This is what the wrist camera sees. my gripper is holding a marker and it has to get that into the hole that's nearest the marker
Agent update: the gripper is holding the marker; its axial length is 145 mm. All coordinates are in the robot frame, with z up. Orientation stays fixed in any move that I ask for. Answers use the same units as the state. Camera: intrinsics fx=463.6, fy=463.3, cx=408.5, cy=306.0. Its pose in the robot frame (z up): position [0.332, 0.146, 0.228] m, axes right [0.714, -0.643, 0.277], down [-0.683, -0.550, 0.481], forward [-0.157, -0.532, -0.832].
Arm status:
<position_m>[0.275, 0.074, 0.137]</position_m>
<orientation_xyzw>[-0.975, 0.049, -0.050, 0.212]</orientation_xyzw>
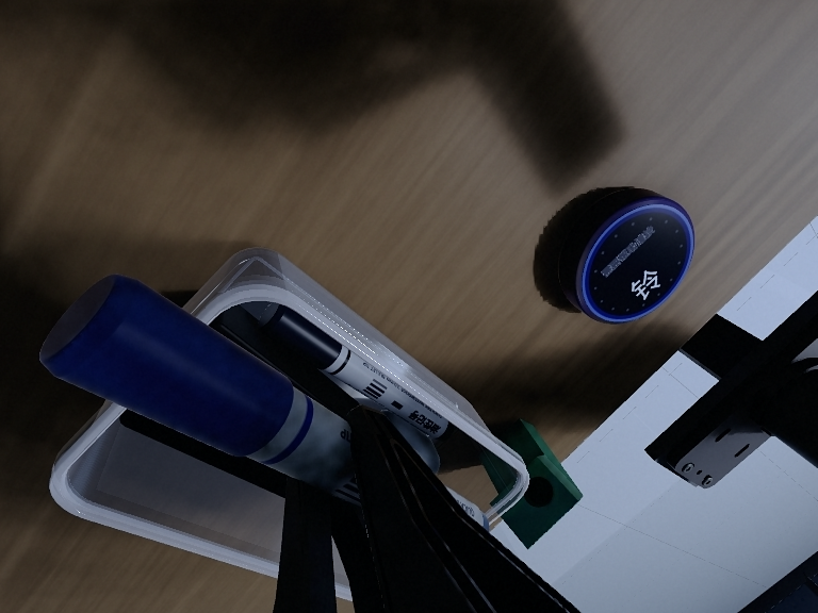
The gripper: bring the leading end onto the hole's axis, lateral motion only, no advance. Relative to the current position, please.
[0.003, 0.000, 0.001]
